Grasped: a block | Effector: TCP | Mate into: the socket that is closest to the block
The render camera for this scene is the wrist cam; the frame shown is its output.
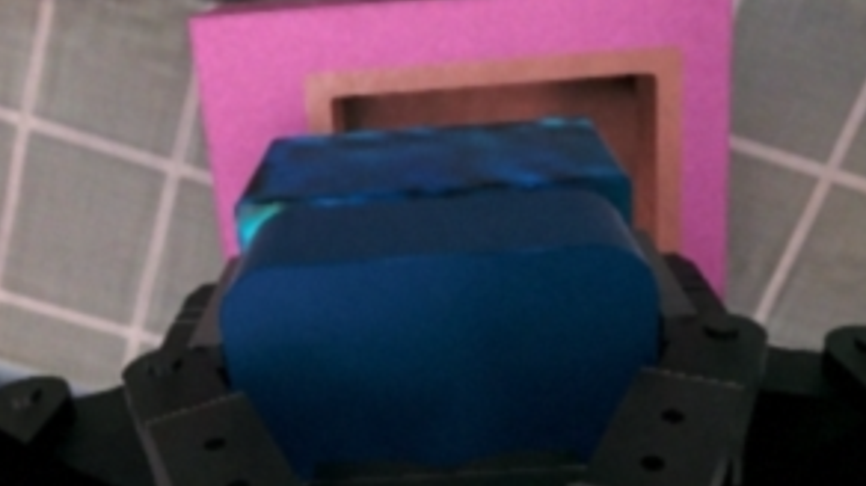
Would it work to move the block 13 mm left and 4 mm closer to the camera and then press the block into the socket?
No. That move goes the wrong way. Swing the block's tail end 2.8° closer to the camera, pivoting on its leading end. Shift the block 13 mm right and 4 mm closer to the camera. Then guide it straight in.

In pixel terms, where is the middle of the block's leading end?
(439, 273)

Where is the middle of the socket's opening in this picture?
(500, 238)

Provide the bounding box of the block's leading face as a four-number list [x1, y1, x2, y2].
[269, 115, 591, 412]

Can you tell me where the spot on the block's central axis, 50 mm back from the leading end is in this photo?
(445, 404)

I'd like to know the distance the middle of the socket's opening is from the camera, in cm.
19.5 cm

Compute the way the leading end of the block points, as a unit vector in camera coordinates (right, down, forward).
[0.01, -0.35, 0.94]

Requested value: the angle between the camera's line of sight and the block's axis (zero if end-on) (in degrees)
24.2°

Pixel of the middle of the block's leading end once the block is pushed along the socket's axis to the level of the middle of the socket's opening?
(438, 261)
